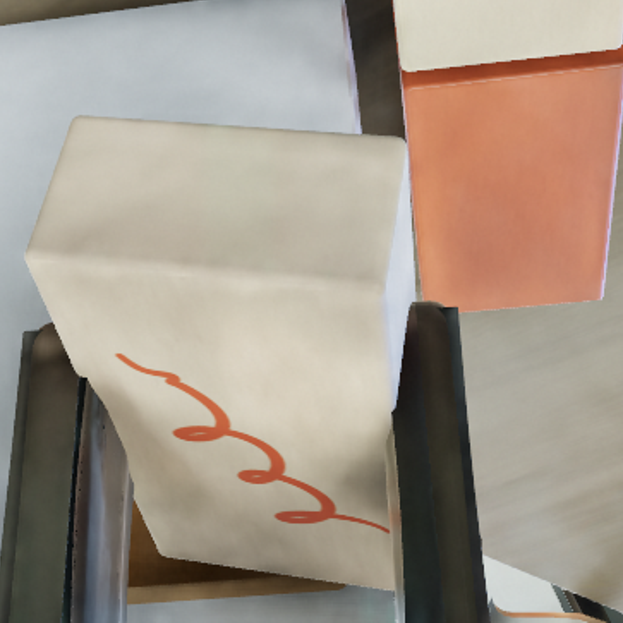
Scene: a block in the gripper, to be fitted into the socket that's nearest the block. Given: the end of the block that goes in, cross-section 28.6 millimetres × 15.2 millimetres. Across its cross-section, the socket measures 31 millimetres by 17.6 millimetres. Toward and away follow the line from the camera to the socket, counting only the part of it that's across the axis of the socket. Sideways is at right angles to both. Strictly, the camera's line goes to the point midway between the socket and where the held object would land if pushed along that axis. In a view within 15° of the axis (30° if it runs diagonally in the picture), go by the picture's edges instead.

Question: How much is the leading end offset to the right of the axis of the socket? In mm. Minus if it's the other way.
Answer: 11.7
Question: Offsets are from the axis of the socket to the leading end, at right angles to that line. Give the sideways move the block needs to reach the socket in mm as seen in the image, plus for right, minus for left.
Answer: -11.7 mm
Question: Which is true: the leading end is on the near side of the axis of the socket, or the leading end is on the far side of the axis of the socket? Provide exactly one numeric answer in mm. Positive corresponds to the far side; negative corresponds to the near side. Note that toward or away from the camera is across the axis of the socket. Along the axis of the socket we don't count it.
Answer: -7.1
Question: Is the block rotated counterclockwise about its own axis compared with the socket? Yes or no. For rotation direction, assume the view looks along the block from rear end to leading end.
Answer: No
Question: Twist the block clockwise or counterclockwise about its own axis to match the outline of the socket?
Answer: Counterclockwise
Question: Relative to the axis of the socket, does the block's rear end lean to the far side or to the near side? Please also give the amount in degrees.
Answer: 0.4° to the far side
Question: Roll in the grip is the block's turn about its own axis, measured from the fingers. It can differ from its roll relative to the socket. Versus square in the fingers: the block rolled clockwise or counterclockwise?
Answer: Clockwise
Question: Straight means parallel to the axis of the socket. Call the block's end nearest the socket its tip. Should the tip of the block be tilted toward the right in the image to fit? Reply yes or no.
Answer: yes
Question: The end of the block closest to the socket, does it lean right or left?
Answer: It leans left.
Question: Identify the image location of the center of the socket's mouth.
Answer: (182, 509)
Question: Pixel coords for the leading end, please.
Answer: (293, 511)
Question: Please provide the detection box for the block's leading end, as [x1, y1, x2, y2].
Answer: [157, 435, 427, 596]
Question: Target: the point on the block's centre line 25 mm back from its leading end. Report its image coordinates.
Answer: (267, 406)
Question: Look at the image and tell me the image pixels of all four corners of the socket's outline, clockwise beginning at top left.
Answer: (59, 450), (309, 428), (317, 574), (48, 593)
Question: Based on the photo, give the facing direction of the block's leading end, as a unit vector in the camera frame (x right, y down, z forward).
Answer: [0.15, 0.63, 0.76]
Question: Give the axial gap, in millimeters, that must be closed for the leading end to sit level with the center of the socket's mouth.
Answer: 2.9 mm
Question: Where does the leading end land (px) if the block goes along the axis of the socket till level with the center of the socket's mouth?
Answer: (297, 521)
